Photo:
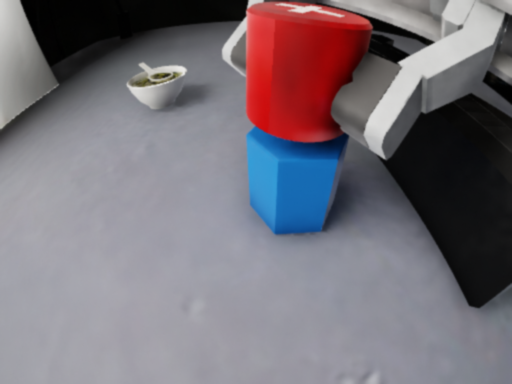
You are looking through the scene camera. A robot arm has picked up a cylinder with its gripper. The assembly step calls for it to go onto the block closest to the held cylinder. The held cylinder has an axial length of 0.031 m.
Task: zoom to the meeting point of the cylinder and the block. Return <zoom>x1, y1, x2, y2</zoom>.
<zoom>150, 0, 370, 220</zoom>
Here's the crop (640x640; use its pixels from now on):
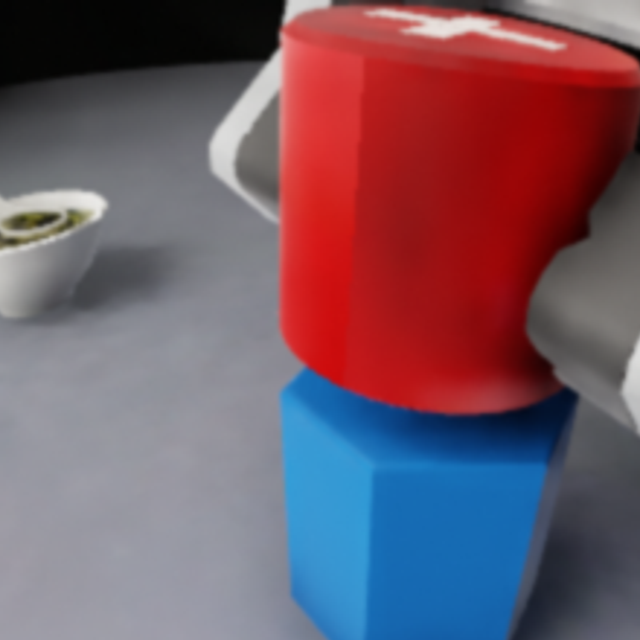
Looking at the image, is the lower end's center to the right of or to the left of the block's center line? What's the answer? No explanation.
Left
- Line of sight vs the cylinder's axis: 60°
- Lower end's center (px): (430, 328)
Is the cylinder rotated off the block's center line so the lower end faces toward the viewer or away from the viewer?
Away
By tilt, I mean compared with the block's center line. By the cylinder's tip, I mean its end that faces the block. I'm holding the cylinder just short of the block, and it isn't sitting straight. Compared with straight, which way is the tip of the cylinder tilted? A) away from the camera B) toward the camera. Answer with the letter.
A
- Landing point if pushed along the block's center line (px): (426, 379)
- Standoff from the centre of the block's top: 6.1 mm
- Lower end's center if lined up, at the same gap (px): (440, 332)
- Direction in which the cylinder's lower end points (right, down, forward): [-0.03, 0.67, 0.74]
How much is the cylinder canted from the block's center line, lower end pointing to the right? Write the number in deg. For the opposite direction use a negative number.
-3
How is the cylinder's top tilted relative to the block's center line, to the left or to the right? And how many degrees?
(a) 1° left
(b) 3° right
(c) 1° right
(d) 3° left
b
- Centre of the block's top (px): (435, 382)
